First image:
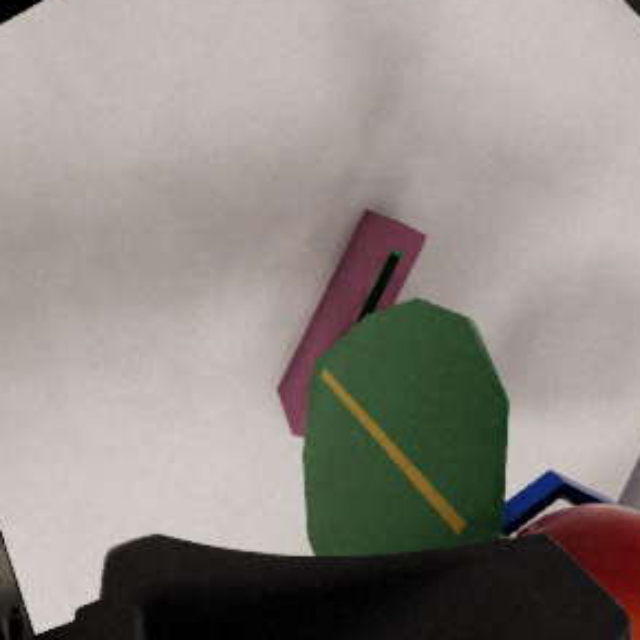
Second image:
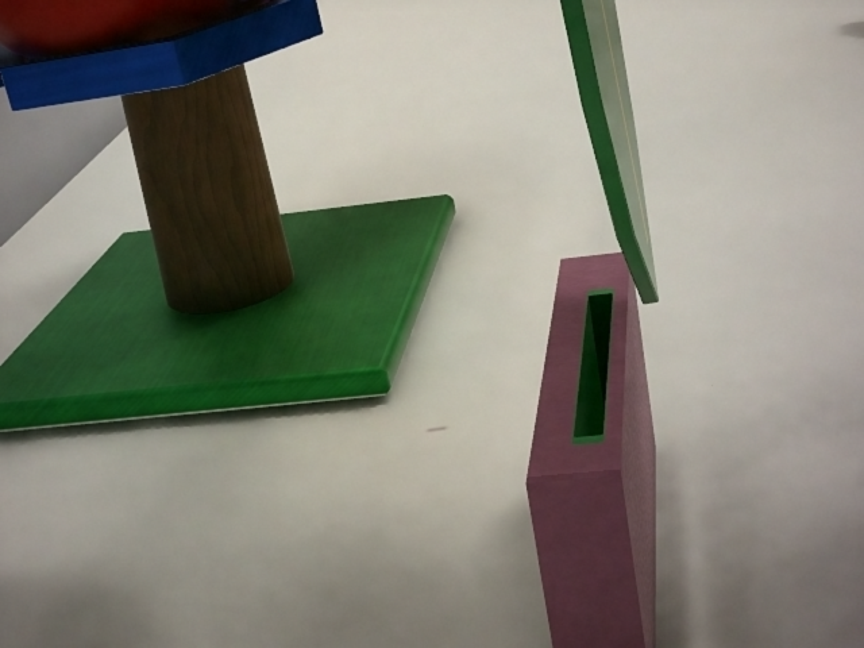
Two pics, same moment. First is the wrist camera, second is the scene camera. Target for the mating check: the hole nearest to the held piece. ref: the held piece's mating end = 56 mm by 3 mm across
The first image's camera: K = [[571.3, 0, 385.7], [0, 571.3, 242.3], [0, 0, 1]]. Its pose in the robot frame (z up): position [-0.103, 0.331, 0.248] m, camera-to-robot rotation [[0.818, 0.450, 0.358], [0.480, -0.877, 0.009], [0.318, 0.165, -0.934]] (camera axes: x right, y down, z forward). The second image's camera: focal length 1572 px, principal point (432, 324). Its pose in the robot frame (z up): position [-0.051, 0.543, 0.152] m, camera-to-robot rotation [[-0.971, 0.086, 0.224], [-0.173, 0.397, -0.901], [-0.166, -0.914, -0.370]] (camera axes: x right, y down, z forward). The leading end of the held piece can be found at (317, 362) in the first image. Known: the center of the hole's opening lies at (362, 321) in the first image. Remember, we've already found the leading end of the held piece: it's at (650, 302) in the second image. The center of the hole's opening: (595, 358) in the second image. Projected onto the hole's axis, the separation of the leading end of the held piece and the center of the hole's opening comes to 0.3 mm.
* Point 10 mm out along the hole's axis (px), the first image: (370, 329)
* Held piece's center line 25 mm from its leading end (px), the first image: (338, 386)
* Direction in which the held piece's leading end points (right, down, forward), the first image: [-0.39, -0.13, 0.91]
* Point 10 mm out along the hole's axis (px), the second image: (587, 303)
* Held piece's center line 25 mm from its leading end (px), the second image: (626, 175)
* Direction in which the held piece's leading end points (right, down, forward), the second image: [0.23, 0.88, 0.42]
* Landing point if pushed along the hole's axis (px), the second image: (651, 304)
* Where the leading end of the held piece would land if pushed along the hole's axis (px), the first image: (317, 362)
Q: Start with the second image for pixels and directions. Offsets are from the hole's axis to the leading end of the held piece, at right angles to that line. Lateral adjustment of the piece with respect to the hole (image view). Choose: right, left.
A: Left
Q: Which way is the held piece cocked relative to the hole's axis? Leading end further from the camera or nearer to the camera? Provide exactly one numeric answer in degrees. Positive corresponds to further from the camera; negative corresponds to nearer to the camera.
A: +4
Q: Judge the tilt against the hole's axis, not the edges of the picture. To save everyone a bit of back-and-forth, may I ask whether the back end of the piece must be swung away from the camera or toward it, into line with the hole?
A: Away
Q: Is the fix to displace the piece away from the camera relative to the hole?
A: No
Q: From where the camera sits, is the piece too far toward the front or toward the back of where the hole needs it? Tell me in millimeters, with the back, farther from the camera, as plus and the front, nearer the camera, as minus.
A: +20 mm
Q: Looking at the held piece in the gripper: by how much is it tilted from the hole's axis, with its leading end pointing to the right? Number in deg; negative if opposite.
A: +4
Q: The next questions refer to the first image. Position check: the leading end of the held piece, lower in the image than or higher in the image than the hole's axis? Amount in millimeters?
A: 14 mm lower
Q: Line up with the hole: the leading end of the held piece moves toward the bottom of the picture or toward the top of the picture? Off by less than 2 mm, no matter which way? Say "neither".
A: Up
